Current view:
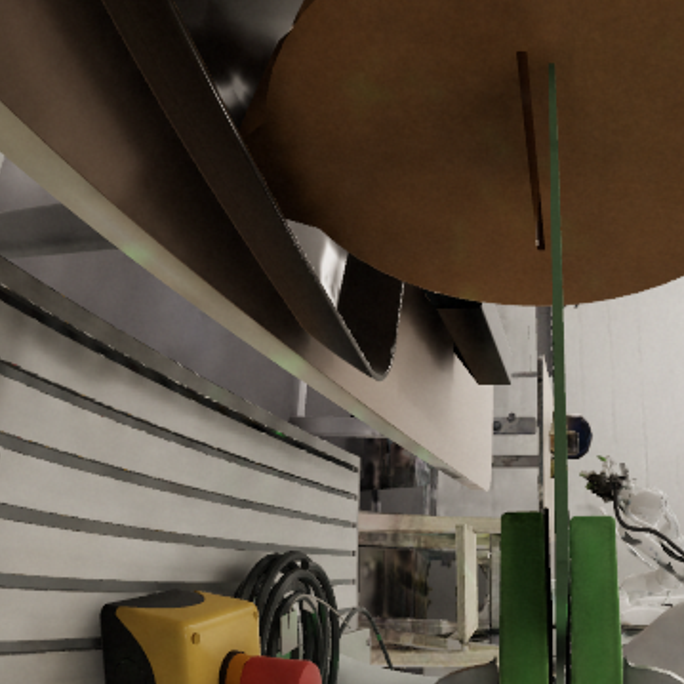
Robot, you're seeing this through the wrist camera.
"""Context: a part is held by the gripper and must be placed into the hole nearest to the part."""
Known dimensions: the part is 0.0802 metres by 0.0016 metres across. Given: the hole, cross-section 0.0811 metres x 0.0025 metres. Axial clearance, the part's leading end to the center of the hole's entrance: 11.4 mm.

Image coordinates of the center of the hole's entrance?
[533, 165]
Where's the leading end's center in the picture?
[553, 196]
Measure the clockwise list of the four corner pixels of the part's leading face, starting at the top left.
[548, 63], [554, 63], [557, 299], [552, 299]
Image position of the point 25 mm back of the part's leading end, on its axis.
[554, 256]
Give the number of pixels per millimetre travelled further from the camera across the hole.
2.4
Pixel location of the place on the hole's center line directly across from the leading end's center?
[532, 195]
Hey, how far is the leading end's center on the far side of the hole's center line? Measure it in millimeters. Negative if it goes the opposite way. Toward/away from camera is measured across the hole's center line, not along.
0
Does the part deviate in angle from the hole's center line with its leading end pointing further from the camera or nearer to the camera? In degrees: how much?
13° further
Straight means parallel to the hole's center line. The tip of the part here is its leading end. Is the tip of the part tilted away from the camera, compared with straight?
Yes
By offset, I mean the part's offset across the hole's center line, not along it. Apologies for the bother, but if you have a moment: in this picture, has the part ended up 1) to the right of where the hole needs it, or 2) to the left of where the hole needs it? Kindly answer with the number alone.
1
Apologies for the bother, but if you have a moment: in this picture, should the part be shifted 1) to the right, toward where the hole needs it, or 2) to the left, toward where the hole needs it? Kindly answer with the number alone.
2
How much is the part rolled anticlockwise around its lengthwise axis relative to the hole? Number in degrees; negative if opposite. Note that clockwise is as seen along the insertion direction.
-2
